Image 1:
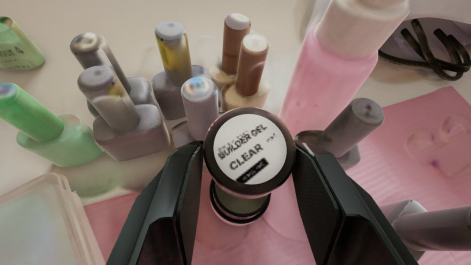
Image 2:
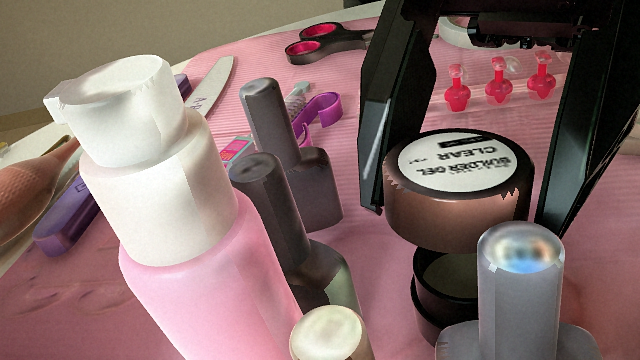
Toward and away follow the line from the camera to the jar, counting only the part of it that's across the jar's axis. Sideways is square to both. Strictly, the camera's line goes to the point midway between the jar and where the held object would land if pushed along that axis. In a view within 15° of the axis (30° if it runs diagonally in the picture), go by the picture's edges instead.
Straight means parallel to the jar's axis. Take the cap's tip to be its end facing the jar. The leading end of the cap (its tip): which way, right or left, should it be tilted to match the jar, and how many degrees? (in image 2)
Right, 5°

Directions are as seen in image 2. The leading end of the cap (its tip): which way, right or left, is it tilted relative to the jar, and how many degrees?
Left, 5°

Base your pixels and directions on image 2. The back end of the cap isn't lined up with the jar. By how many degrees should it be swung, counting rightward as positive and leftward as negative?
-5°

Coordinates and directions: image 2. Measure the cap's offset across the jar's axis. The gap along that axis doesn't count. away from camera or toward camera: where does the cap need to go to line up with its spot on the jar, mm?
away from camera, 6.2 mm

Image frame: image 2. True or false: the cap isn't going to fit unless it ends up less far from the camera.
False

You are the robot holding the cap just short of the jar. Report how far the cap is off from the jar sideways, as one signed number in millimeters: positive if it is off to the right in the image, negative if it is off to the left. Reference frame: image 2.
-2.1 mm

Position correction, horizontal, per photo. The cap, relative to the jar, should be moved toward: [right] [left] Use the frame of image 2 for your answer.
Right

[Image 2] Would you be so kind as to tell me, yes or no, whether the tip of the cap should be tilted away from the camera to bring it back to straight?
Yes

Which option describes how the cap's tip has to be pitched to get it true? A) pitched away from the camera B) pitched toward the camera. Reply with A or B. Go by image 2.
A
